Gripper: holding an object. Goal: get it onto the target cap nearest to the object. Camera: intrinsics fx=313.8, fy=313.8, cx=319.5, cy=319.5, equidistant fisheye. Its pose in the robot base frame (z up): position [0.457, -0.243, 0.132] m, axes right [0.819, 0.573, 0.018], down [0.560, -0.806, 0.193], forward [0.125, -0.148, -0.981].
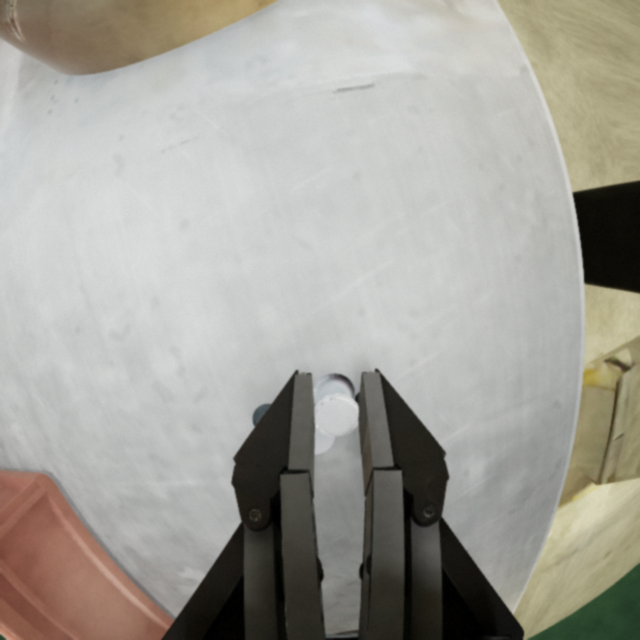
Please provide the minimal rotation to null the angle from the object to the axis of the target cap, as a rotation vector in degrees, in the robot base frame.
[0, 0, 0]
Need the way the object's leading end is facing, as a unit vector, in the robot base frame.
[-0.01, -0.01, -1.00]
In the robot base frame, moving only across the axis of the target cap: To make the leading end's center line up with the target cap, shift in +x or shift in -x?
-x
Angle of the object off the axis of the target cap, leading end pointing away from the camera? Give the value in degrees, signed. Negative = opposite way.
-0.1
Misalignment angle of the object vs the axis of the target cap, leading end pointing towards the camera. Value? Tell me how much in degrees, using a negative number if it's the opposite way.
0.1
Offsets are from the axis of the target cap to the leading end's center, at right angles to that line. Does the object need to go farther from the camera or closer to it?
Closer to the camera, by 2 mm.
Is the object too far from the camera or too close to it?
Too far from the camera, by 2 mm.
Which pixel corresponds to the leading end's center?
(336, 414)
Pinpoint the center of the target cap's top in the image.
(334, 395)
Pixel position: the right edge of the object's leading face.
(359, 410)
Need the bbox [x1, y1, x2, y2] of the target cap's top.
[312, 375, 355, 413]
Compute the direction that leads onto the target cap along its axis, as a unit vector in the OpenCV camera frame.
[-0.02, -0.19, 0.98]
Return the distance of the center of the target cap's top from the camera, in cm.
14.2 cm
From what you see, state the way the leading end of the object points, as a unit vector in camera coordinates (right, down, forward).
[-0.03, -0.19, 0.98]
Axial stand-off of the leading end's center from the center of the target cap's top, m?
0.015 m
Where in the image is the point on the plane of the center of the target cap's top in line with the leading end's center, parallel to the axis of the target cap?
(334, 399)
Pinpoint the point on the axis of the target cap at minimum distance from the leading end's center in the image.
(336, 410)
